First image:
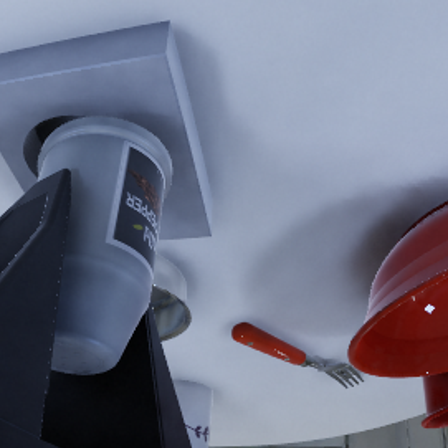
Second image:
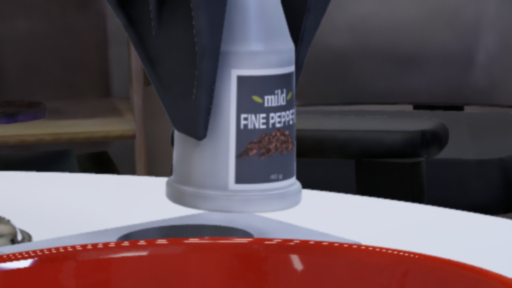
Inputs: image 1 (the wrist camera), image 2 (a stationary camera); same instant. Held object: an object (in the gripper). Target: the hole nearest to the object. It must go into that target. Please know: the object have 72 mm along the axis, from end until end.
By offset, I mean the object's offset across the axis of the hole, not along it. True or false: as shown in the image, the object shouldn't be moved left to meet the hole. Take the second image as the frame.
False
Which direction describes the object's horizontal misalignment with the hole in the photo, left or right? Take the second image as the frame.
Right
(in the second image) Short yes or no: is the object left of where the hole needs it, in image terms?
No
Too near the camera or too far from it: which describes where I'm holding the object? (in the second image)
Too near the camera.
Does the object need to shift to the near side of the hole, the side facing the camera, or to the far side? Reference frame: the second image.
far
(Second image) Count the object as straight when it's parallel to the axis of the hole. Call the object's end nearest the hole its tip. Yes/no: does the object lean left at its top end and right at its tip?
no
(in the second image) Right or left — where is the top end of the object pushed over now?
It is pushed over to the right.
